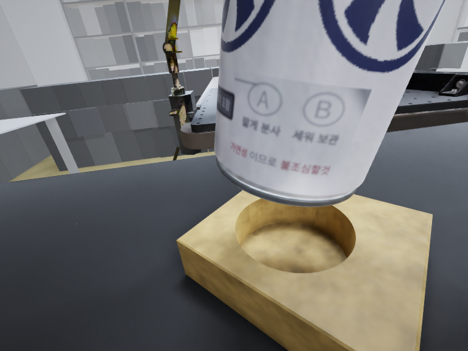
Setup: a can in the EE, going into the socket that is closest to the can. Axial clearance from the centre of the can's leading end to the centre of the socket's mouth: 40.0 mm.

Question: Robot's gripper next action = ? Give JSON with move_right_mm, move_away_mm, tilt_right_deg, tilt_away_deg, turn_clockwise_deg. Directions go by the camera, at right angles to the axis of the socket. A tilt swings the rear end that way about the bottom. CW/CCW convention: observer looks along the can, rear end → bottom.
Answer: {"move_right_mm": 4.3, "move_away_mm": 9.2, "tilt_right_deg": -11, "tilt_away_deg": 0, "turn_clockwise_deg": 0}

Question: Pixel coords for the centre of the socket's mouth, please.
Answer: x=291, y=224

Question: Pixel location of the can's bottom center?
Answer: x=283, y=165

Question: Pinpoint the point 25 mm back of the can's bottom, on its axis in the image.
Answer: x=297, y=106

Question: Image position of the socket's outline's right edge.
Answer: x=354, y=229

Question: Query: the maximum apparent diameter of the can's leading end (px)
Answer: 143

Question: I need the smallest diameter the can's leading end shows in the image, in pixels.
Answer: 62

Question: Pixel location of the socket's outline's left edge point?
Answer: x=236, y=221

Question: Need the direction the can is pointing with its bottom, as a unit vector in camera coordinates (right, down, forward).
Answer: [-0.10, 0.86, 0.50]

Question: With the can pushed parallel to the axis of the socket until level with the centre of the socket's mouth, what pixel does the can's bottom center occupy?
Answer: x=283, y=236
